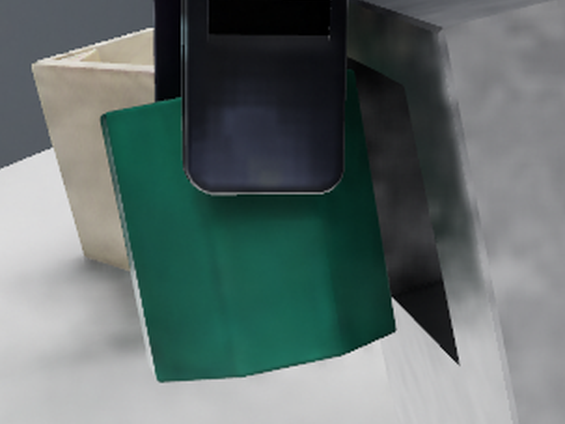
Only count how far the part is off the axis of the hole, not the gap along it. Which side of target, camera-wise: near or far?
Far.
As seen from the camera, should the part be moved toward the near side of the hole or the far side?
near
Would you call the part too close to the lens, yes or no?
No
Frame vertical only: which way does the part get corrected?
Toward the bottom
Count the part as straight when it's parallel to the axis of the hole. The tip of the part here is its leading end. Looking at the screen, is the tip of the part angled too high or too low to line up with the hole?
Too low
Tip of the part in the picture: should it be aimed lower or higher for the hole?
higher
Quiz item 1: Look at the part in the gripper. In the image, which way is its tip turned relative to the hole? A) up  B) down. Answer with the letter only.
B
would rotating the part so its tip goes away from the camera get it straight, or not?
no
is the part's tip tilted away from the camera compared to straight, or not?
yes
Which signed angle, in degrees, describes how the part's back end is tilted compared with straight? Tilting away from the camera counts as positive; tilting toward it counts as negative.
-2°
